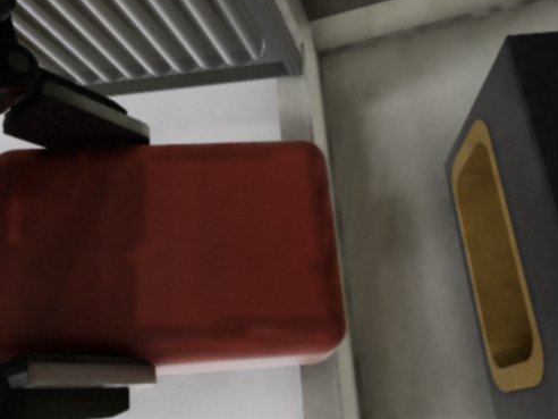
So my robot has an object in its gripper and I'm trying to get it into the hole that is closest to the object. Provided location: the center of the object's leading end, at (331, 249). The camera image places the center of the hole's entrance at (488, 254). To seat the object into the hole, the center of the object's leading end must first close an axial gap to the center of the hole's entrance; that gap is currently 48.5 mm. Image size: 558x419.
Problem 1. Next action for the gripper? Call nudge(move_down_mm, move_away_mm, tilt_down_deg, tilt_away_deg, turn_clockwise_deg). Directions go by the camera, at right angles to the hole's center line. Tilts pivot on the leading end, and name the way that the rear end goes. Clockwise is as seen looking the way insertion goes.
nudge(5.3, 1.2, 1, 6, 0)
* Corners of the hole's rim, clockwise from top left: (483, 131), (538, 356), (494, 371), (454, 182)
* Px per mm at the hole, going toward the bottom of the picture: 3.3
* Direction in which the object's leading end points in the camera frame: [0.99, -0.05, 0.10]
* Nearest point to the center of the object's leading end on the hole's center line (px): (332, 266)
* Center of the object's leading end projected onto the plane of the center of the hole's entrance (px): (488, 236)
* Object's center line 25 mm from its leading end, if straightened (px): (251, 255)
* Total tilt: 6.5°
